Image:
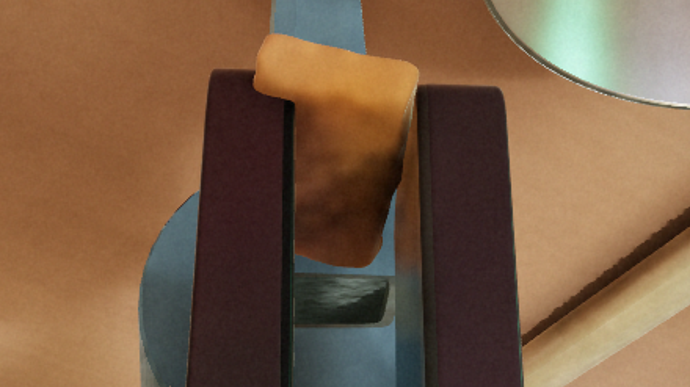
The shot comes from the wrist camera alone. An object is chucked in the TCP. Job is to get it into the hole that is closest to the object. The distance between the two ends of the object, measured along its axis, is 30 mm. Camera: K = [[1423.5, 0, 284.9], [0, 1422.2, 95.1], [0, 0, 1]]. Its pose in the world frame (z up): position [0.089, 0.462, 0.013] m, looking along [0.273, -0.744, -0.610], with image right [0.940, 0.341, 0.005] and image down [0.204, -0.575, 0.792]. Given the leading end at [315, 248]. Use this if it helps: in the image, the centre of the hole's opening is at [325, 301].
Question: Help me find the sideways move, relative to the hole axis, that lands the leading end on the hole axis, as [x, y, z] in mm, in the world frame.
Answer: [2.1, 0.6, -2.1]
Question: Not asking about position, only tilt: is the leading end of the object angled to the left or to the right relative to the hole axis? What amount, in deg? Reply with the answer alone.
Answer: right, 1.1 degrees
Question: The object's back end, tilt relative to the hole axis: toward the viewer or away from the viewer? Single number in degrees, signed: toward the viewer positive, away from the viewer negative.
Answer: 4.4
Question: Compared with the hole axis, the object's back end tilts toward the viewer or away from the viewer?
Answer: toward
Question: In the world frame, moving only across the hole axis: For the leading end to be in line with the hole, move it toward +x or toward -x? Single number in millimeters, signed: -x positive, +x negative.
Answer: -2.1
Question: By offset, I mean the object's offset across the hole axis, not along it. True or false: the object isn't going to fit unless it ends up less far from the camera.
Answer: False
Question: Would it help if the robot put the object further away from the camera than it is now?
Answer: Yes
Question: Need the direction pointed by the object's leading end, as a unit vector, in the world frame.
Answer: [0.31, -0.95, -0.07]
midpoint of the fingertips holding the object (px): [344, 144]
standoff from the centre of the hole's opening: 13.4 mm
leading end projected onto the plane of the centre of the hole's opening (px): [304, 318]
